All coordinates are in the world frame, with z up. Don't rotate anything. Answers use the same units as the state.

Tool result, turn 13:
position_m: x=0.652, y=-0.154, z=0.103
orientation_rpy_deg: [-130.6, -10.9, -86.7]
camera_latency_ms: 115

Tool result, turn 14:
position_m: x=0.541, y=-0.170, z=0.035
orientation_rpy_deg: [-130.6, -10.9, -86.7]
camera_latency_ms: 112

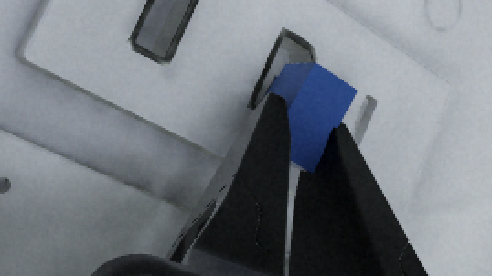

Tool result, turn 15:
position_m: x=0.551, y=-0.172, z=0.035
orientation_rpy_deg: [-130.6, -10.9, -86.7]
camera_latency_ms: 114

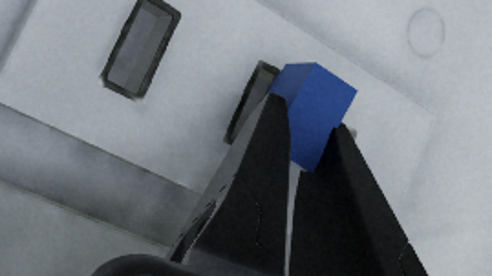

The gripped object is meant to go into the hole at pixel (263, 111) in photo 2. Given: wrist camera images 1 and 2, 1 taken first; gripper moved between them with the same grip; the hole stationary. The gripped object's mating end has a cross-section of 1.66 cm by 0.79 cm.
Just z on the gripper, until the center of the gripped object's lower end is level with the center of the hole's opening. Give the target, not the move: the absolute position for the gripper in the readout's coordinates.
x=0.551, y=-0.172, z=0.031

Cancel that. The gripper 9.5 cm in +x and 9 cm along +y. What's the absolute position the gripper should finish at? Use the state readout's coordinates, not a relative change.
x=0.646, y=-0.082, z=0.035

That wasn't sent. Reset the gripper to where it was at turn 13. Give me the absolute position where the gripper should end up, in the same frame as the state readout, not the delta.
x=0.652, y=-0.154, z=0.103

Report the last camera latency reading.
114 ms
